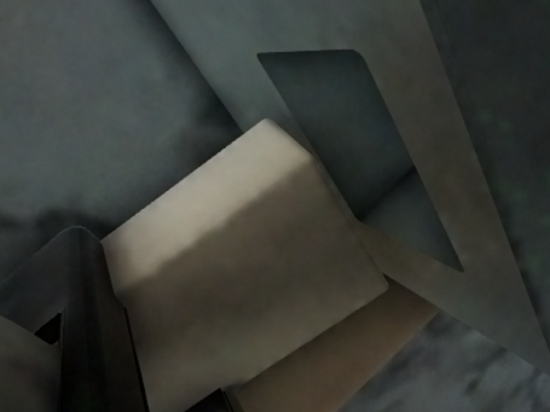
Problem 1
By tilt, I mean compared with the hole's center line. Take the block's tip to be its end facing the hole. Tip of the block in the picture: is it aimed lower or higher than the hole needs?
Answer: lower

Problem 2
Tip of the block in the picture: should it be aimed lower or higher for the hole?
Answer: higher

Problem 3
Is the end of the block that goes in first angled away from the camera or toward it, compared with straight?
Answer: toward

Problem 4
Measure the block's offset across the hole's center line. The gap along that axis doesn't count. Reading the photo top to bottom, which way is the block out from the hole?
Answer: Toward the bottom

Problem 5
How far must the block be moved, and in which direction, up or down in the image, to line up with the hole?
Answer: 1 mm up

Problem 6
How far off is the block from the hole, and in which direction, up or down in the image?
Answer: 1 mm down

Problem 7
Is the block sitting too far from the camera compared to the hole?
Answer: Yes

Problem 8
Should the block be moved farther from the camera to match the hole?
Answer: No
